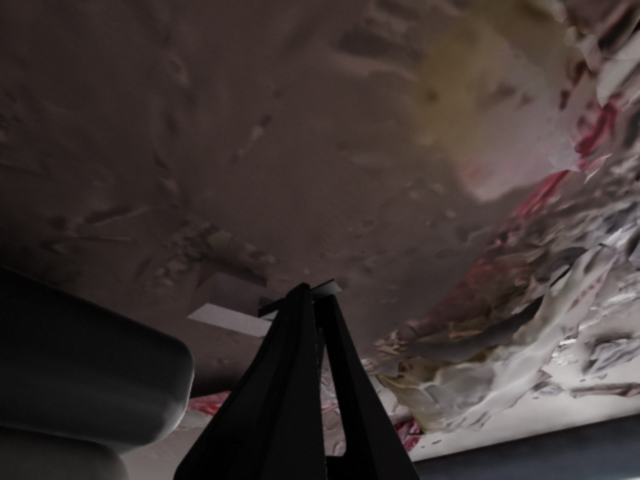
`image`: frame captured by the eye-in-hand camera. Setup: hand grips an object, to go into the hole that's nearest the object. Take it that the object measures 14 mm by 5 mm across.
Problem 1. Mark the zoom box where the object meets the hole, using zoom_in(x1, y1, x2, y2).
zoom_in(230, 270, 330, 370)
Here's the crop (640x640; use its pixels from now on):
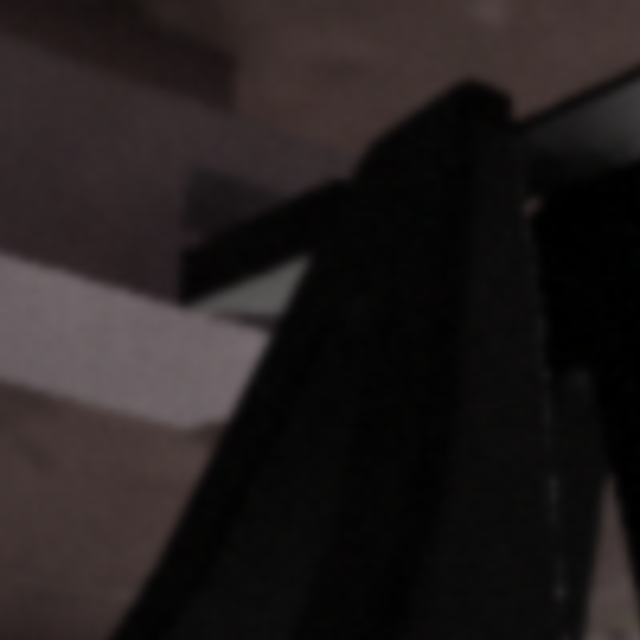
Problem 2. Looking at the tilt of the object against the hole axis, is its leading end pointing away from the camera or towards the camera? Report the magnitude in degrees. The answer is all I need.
0.4° away
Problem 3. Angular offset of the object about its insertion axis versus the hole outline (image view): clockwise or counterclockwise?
counterclockwise
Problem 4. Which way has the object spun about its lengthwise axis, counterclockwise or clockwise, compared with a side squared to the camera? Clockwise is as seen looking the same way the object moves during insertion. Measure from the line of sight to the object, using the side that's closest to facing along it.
clockwise
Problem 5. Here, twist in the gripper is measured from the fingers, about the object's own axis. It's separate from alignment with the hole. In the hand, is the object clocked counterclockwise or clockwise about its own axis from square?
counterclockwise
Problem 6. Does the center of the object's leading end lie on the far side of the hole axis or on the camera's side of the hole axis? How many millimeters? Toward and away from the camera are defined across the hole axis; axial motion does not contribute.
7 mm to the camera's side
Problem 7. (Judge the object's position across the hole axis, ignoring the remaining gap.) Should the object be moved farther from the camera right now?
Yes
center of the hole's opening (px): (260, 219)
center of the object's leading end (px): (250, 285)
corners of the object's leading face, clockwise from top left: (174, 252), (323, 260), (323, 318), (173, 312)
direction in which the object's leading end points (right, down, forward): [-0.55, 0.36, 0.76]
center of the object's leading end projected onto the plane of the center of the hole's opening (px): (218, 297)
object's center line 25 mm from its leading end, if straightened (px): (391, 232)
